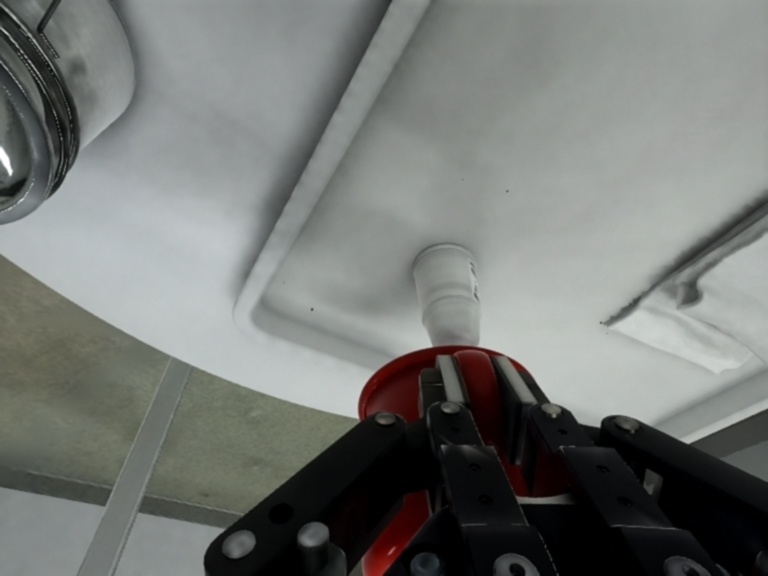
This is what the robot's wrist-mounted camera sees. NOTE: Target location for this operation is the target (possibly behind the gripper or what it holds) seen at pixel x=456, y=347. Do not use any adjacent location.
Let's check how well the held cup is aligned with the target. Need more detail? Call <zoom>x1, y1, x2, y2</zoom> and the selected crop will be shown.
<zoom>300, 200, 600, 500</zoom>
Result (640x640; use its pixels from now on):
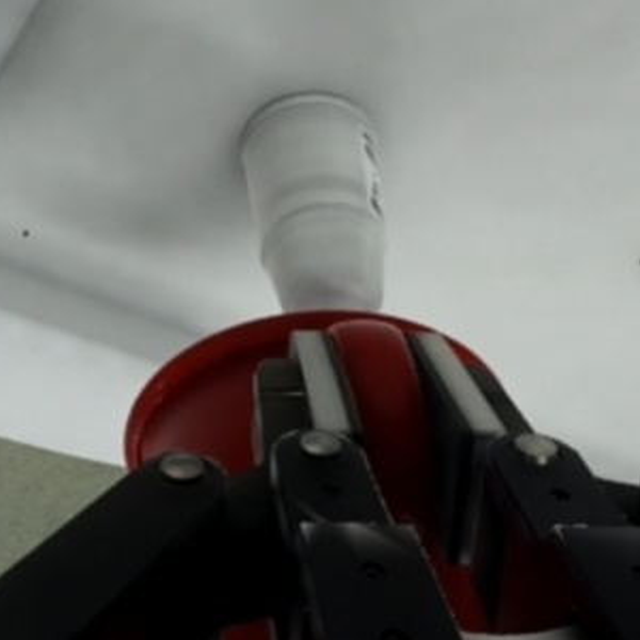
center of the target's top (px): x=334, y=315
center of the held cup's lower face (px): x=314, y=439
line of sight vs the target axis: 52.2 degrees
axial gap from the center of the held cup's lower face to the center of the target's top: 41.1 mm
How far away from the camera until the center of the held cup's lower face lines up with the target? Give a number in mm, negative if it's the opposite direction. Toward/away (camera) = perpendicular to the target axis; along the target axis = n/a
5.9
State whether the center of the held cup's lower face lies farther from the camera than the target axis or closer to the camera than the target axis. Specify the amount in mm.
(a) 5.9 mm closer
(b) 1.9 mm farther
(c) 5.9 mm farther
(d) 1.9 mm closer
a
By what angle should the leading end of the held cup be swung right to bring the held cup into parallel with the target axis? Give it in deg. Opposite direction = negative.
0.8
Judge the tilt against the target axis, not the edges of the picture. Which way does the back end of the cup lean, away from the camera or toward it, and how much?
Toward the camera, 6.8 degrees.
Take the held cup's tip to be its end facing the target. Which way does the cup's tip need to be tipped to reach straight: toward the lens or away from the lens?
Toward the lens, by 6.8°.
